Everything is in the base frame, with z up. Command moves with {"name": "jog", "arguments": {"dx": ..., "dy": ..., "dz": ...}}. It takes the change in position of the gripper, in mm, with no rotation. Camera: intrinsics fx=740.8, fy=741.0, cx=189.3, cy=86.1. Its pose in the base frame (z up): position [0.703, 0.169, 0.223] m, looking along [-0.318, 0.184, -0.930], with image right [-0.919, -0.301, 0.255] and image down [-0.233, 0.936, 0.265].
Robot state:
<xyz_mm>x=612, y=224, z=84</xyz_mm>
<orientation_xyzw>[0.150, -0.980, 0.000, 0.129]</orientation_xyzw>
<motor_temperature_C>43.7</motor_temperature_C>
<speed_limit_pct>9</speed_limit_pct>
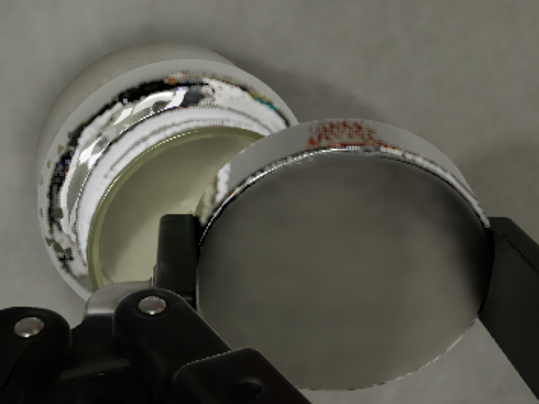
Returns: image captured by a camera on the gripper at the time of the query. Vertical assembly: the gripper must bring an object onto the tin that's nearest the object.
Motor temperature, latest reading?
43.7 C

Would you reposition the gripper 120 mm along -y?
{"name": "jog", "arguments": {"dx": 0, "dy": -120, "dz": 0}}
